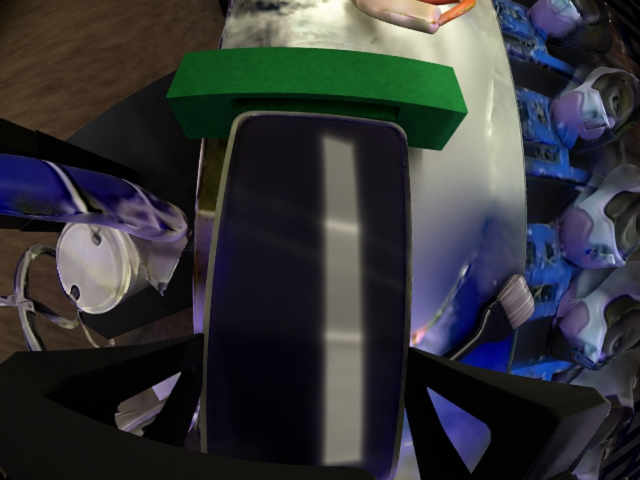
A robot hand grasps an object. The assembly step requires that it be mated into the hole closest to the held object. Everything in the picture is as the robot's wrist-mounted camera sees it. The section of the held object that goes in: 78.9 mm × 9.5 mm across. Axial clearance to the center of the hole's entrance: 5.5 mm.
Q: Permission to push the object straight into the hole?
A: Not yet. Swing the object's rear end 5 degrees closer to the camera, pivoting on its leading end. Shift the object 2.7 mm left and 2.2 mm closer to the camera. Then slide it straight in.
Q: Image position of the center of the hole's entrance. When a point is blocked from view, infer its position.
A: (315, 106)
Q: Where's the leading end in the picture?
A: (320, 118)
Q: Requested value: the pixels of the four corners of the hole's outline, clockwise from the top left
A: (229, 98), (401, 106), (396, 120), (233, 112)
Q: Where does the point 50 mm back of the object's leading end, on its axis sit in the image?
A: (313, 222)
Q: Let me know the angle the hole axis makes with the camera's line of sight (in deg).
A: 47 degrees
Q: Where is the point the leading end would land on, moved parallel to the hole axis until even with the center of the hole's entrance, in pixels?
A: (321, 109)
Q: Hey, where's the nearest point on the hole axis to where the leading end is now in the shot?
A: (315, 114)
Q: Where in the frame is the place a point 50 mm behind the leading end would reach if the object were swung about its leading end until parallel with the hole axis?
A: (317, 218)
